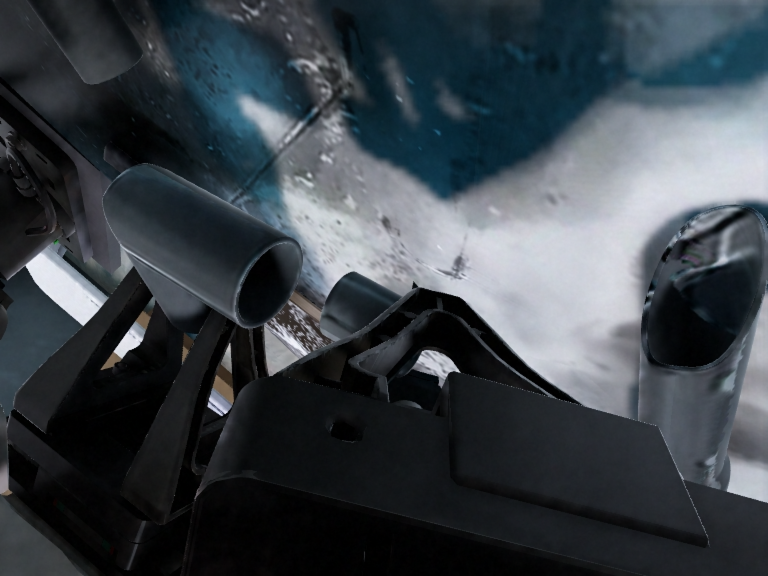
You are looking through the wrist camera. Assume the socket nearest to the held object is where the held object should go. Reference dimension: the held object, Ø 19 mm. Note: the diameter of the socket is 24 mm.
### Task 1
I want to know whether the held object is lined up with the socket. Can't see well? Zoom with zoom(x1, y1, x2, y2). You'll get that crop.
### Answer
zoom(200, 180, 440, 420)
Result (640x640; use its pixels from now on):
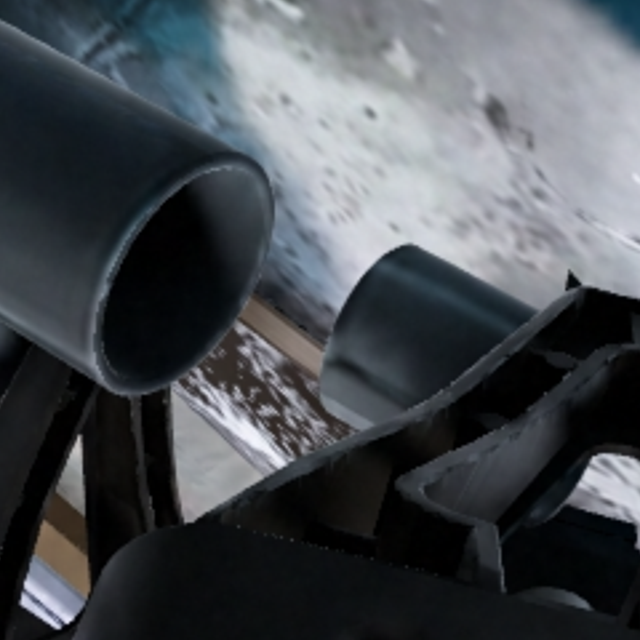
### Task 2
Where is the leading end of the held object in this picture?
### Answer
(369,326)
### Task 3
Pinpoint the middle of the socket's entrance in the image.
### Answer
(188,277)
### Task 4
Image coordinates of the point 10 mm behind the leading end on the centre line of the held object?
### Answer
(450,371)
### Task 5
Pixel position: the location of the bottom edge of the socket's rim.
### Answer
(127,380)
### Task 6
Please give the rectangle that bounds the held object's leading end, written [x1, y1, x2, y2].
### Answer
[311, 241, 424, 410]
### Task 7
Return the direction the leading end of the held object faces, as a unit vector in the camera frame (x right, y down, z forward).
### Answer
[-0.83, -0.44, 0.35]
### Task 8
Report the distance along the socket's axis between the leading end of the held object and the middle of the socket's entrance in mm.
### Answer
18 mm
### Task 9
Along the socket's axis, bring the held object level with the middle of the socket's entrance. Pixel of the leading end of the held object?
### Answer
(232,248)
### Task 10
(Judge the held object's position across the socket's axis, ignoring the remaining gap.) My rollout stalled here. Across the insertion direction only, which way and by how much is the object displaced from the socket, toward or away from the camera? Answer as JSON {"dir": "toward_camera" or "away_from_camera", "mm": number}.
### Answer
{"dir": "away_from_camera", "mm": 5}
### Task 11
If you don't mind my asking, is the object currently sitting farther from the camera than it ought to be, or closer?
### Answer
farther
